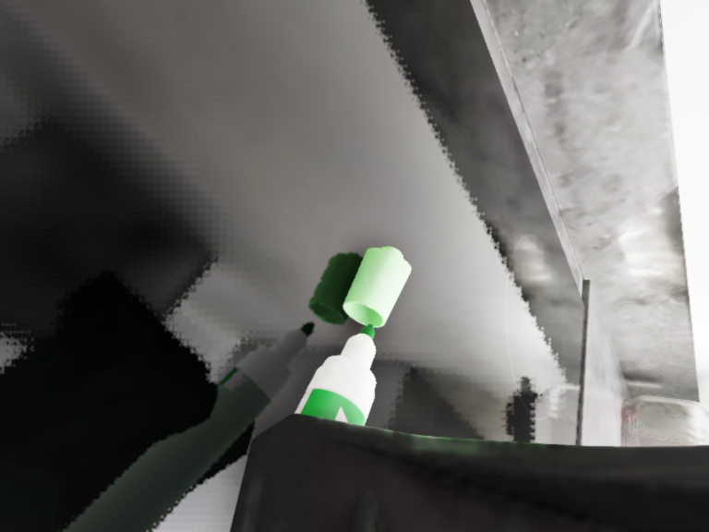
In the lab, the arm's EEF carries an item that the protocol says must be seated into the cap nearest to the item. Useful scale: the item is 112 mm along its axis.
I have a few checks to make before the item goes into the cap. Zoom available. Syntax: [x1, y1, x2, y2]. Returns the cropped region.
[270, 270, 440, 440]
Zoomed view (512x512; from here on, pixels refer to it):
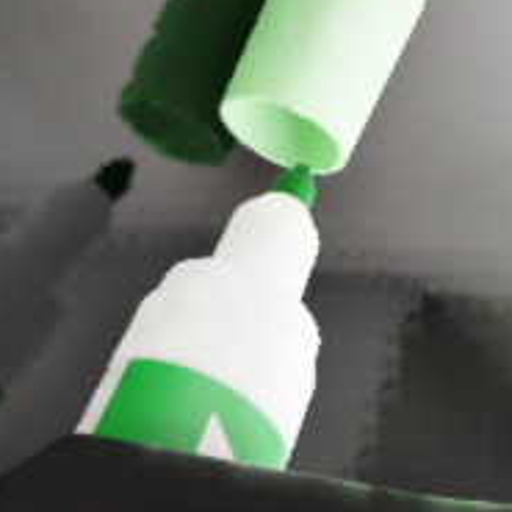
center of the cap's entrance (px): x=281, y=135
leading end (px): x=303, y=168
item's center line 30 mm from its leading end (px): x=194, y=417
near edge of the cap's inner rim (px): x=292, y=110
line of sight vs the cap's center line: 65.5°
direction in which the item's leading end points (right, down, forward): [0.35, -0.59, 0.73]
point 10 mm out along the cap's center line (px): x=245, y=212
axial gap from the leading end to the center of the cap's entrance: 3.9 mm
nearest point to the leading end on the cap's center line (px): x=268, y=164
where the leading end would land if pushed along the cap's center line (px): x=317, y=138
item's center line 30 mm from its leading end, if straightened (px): x=182, y=442
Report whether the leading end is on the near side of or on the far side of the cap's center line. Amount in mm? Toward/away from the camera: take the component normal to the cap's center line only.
near side, 3.4 mm
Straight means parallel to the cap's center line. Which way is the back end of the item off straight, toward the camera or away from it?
Toward the camera, by 15.6°.
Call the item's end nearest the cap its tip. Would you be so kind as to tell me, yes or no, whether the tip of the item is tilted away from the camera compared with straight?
Yes
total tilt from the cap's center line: 15.6°
